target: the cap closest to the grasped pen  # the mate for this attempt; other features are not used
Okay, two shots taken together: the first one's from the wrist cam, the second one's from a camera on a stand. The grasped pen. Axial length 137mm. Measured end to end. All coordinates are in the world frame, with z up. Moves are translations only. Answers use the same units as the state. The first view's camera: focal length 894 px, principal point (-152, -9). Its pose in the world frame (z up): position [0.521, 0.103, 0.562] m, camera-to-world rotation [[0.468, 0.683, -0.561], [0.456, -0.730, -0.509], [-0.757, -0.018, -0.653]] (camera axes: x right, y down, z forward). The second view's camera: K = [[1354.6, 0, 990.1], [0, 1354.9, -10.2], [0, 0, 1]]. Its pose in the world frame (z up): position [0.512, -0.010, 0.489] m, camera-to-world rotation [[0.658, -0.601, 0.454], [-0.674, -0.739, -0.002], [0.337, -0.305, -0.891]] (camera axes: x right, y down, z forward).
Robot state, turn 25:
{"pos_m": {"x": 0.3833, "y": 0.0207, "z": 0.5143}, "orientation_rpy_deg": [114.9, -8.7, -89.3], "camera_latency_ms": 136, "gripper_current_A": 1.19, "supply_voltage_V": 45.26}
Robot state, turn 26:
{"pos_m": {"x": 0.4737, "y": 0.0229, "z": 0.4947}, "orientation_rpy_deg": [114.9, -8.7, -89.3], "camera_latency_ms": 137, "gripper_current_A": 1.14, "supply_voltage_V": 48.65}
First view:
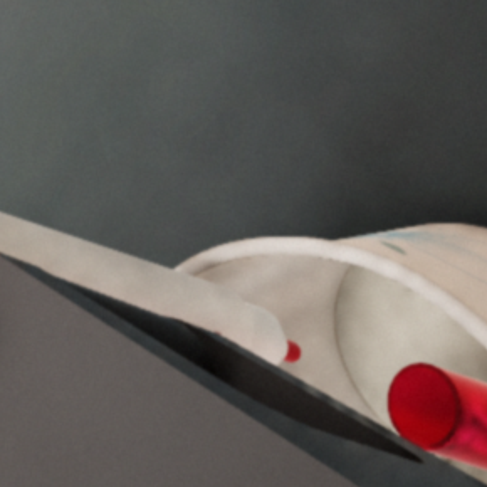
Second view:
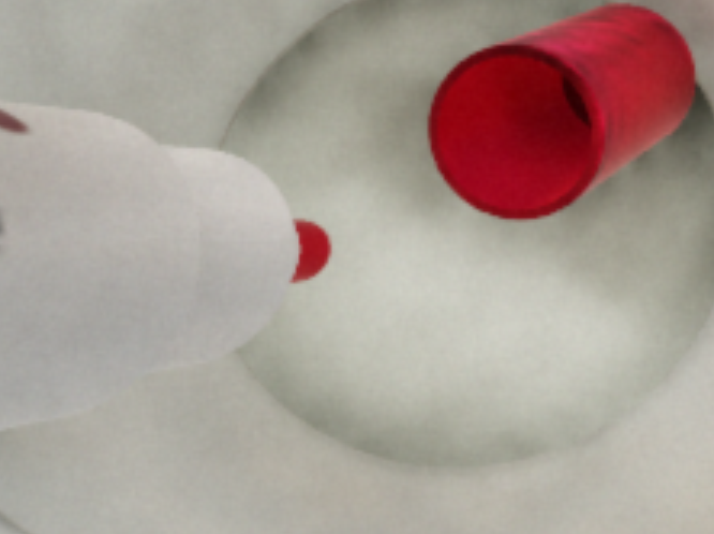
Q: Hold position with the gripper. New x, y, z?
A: {"x": 0.4737, "y": 0.0229, "z": 0.4947}
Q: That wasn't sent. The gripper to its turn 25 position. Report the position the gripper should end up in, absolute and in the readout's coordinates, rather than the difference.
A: {"x": 0.3833, "y": 0.0207, "z": 0.5143}
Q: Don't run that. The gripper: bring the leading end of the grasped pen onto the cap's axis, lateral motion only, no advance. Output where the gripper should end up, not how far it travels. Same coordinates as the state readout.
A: {"x": 0.4758, "y": 0.0228, "z": 0.4961}
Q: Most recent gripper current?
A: 1.14 A
